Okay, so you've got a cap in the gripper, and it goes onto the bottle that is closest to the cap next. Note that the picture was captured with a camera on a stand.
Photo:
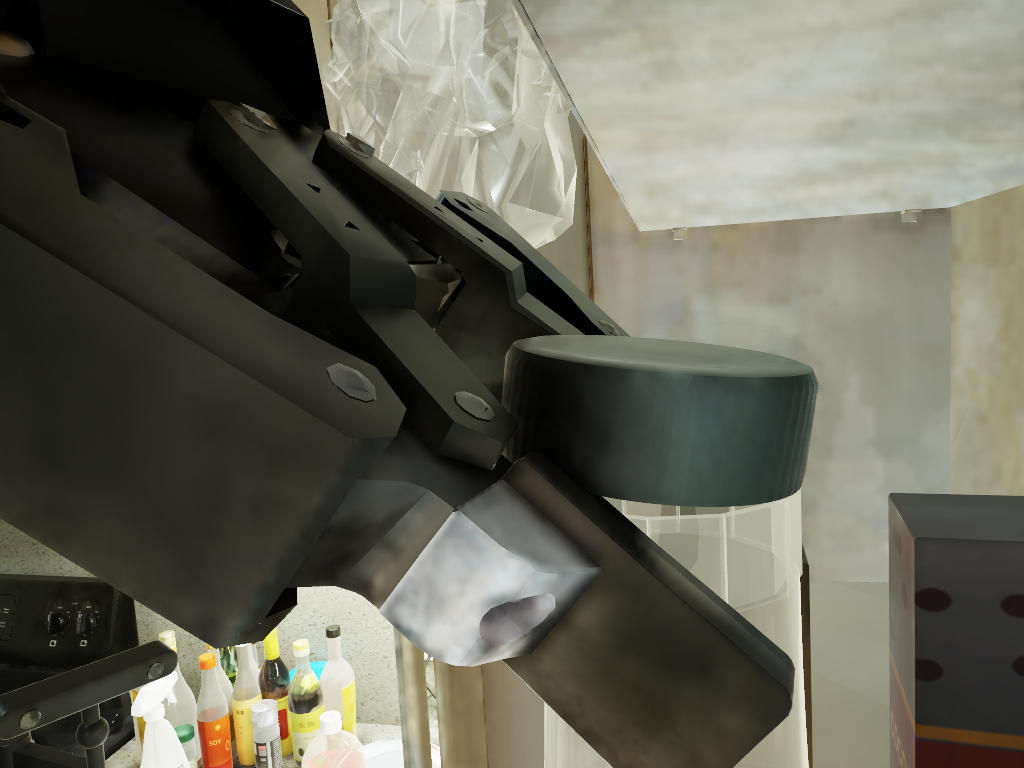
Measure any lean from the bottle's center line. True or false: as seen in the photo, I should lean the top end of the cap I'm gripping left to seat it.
True

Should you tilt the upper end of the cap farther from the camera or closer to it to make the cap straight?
farther

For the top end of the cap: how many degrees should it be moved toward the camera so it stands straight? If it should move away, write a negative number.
-2°

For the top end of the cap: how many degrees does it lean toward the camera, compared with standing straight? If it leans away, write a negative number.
+2°

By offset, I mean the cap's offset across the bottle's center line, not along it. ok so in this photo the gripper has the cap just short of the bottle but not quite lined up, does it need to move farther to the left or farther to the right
farther to the right

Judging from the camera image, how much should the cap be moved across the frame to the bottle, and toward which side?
2.4 mm toward the right

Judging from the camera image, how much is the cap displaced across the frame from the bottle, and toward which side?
2.4 mm toward the left
